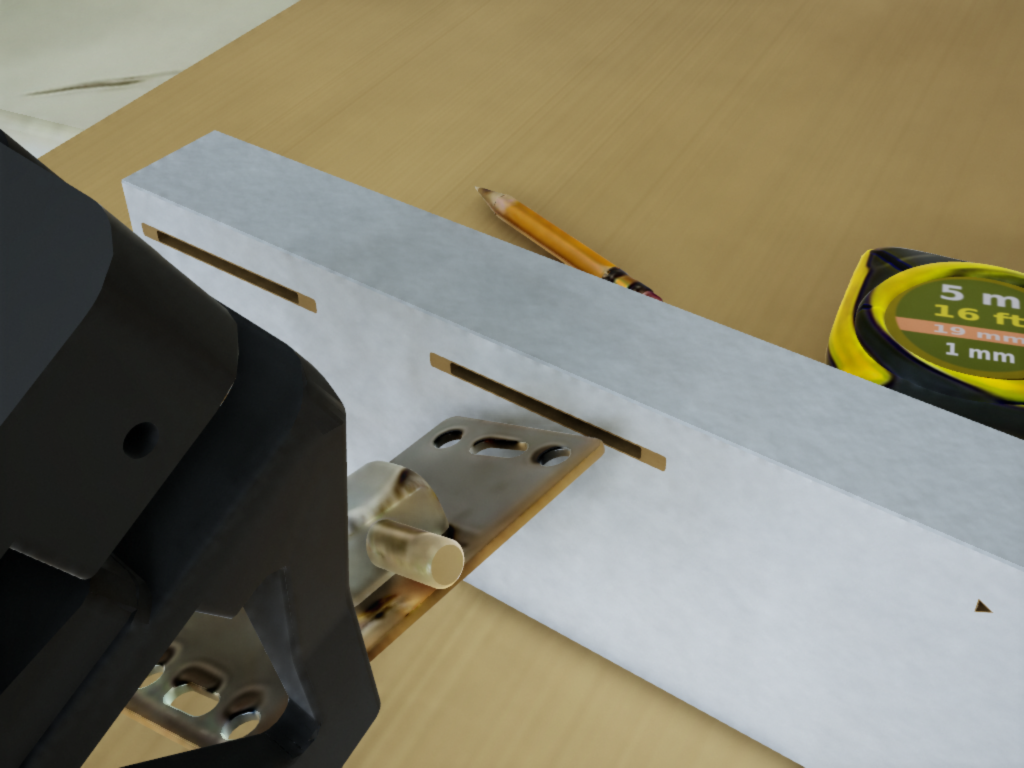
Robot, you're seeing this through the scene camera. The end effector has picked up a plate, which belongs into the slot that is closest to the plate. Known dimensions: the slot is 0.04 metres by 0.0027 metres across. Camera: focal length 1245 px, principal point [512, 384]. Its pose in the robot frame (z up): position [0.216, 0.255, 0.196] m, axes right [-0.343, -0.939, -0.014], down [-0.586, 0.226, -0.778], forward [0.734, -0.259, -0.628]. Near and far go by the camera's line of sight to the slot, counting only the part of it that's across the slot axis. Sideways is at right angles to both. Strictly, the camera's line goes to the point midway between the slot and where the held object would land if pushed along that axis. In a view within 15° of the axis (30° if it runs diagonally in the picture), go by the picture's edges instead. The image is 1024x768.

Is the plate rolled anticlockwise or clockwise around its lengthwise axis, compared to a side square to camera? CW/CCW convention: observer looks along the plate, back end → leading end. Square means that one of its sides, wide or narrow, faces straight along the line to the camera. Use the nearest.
Clockwise

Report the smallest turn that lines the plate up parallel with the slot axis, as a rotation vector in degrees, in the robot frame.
[1, 1, 5]

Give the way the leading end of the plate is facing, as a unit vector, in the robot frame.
[0.49, -0.87, 0.02]

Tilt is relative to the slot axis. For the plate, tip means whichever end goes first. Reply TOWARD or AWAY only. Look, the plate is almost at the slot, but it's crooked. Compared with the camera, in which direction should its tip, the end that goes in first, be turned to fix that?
AWAY

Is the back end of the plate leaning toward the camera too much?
No

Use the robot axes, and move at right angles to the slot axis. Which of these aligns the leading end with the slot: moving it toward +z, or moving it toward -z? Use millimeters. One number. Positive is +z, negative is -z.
0.0

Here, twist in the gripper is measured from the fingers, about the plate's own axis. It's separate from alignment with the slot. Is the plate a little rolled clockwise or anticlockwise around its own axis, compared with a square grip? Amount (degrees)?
Anticlockwise, 22°

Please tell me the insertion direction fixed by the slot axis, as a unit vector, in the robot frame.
[0.56, -0.83, 0.00]

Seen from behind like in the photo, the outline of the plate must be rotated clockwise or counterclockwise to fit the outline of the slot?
clockwise

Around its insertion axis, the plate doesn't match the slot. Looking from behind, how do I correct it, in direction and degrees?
Clockwise by 23°
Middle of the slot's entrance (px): [541, 408]
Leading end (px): [526, 428]
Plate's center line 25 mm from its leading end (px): [425, 511]
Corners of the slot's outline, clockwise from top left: [450, 361], [641, 447], [640, 459], [450, 373]

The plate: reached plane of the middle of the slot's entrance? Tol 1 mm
No
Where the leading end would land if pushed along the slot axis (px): [545, 410]
